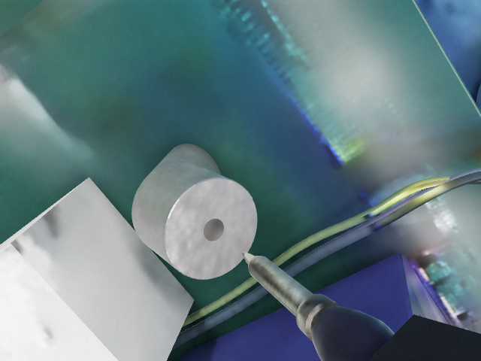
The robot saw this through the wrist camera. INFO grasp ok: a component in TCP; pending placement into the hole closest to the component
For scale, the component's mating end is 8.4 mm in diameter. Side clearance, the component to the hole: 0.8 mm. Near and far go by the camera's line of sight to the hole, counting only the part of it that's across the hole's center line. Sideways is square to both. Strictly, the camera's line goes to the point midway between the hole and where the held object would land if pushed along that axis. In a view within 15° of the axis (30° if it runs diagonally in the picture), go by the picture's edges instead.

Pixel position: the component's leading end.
(242, 252)

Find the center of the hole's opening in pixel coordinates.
(213, 229)

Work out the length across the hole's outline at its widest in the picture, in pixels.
24 px

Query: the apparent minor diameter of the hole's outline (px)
19 px

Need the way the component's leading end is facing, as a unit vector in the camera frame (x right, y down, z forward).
[-0.36, -0.18, 0.92]

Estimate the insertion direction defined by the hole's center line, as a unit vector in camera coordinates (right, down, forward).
[-0.53, -0.22, 0.82]

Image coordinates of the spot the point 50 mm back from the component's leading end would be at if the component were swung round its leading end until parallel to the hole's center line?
(326, 304)

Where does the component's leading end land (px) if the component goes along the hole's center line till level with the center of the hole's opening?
(210, 233)

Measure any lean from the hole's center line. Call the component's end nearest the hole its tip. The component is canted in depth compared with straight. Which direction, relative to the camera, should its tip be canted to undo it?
Toward the camera

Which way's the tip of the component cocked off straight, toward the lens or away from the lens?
Away
